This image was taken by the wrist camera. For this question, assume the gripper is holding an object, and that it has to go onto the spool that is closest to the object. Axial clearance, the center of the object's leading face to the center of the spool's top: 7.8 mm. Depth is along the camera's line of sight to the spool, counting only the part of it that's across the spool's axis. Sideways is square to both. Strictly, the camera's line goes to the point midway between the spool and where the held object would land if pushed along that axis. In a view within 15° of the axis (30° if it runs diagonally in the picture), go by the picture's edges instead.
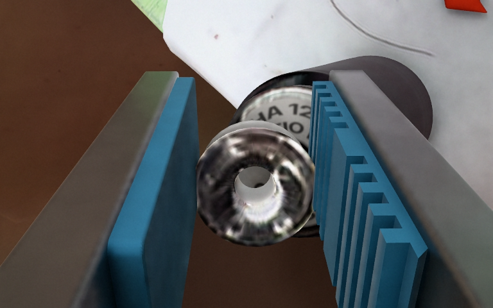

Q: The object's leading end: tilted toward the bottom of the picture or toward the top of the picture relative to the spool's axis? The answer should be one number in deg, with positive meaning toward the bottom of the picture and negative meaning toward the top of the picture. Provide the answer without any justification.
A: -17

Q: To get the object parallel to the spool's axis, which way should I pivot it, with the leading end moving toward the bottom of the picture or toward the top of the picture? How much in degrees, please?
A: down, 17 degrees

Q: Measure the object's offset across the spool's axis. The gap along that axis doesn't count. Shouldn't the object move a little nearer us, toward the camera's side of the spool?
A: Yes

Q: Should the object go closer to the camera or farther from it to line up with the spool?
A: Closer

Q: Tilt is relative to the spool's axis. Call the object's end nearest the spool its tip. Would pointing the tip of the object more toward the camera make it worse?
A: No

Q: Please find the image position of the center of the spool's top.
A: [290, 163]

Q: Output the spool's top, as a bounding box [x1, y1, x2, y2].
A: [220, 86, 369, 238]

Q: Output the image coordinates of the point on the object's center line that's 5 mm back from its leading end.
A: [254, 181]

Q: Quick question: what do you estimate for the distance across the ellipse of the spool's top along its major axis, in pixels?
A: 155 px

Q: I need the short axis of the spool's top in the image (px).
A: 145 px

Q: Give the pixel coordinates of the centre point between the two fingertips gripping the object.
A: [253, 131]

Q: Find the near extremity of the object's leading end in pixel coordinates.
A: [298, 141]

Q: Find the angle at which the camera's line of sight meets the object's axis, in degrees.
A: 18 degrees

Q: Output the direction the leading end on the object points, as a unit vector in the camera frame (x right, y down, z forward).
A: [0.00, -0.27, 0.96]

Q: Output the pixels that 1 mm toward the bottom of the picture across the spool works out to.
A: 4.9

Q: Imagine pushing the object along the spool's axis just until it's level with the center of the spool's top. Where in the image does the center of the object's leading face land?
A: [267, 165]

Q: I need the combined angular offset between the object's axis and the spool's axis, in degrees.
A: 23 degrees
